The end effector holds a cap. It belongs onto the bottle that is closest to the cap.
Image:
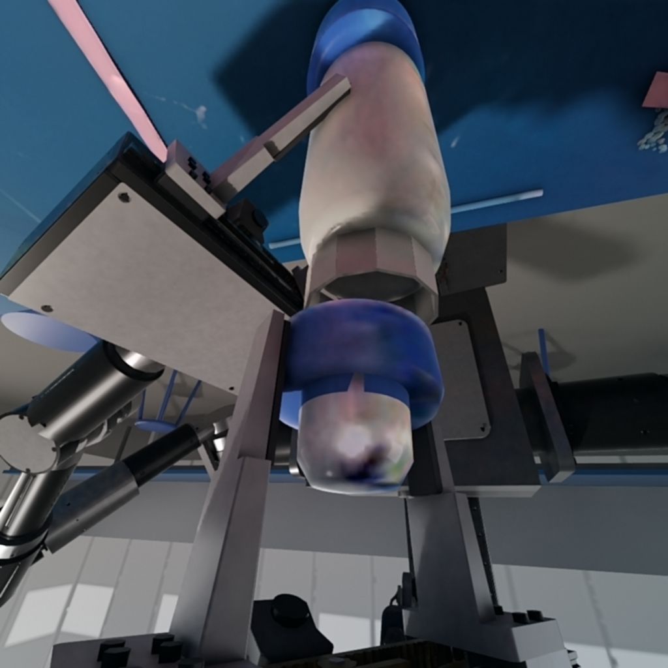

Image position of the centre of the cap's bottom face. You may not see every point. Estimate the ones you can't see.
[353, 351]

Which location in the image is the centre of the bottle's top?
[370, 315]

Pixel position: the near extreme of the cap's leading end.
[350, 298]

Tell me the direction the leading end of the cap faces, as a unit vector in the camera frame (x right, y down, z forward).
[0.03, -0.80, 0.60]

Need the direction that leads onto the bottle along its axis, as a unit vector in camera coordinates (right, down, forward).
[0.03, -0.86, 0.52]

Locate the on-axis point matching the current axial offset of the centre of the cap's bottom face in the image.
[371, 346]

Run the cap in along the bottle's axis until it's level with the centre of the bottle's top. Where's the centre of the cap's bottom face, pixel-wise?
[353, 320]

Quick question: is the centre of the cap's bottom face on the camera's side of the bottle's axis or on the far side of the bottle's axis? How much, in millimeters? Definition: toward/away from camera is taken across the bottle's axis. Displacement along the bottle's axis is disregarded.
3.8 mm to the far side

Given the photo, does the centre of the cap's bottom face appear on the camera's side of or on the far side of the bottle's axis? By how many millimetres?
3.8 mm to the far side

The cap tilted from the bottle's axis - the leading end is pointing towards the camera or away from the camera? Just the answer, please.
Away
